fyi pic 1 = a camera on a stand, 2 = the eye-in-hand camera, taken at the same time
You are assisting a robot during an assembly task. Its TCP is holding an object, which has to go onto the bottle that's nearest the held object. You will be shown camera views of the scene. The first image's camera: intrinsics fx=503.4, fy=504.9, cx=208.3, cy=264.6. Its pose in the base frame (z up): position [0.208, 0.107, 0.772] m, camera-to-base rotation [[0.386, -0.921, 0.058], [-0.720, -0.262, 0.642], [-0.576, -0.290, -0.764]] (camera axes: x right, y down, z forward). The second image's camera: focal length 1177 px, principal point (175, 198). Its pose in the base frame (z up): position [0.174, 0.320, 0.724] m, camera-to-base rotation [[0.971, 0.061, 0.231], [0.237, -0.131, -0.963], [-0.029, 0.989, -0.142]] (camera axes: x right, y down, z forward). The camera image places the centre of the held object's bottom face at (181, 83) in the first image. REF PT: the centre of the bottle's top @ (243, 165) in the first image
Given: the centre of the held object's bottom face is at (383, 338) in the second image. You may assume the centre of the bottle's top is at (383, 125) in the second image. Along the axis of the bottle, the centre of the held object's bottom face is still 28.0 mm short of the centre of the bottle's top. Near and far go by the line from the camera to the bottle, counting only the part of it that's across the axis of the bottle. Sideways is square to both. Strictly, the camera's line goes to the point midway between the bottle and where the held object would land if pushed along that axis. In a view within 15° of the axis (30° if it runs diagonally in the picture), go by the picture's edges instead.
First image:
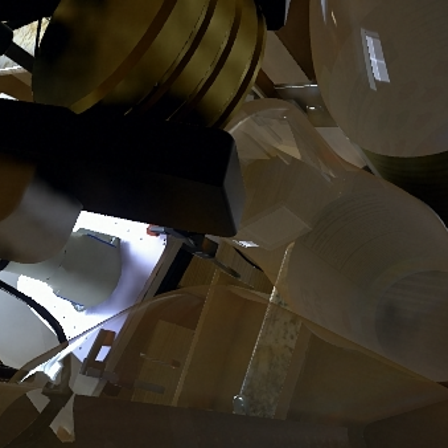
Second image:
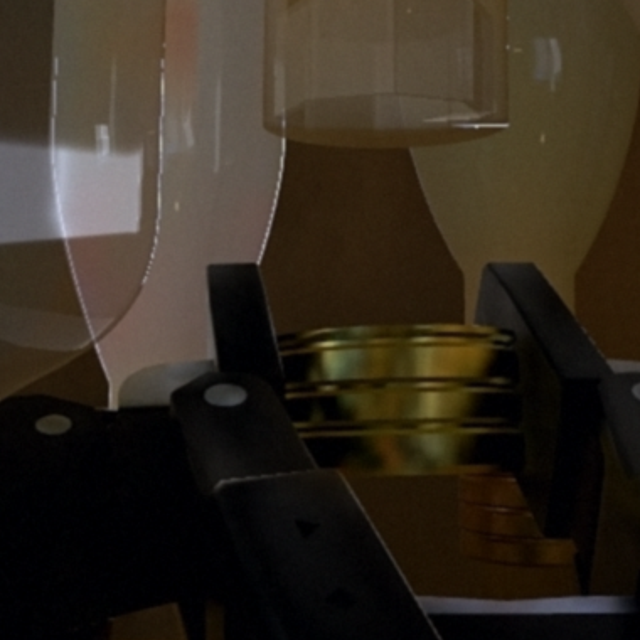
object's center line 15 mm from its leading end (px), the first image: (113, 23)
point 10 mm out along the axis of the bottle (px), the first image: (217, 143)
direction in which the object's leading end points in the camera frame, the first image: [0.63, 0.34, 0.70]
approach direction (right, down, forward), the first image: [0.58, 0.29, 0.76]
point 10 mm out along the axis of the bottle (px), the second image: (383, 199)
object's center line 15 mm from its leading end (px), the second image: (390, 452)
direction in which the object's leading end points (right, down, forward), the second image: [-0.02, -0.98, 0.22]
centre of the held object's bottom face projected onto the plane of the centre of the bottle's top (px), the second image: (384, 133)
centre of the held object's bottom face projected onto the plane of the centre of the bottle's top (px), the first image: (263, 159)
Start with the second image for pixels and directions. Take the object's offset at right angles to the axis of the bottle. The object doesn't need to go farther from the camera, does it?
No, it doesn't.
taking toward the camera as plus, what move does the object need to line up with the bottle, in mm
+4.9 mm
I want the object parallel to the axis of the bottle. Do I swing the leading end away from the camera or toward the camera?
toward
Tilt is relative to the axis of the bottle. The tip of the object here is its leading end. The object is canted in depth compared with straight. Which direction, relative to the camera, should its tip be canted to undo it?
Toward the camera
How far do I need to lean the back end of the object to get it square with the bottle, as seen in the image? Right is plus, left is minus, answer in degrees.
-4°
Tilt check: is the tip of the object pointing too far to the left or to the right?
left
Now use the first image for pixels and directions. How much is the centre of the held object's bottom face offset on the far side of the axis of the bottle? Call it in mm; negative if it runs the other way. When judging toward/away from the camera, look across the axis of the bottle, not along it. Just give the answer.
-3.2
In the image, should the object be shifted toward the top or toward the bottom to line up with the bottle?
Toward the bottom
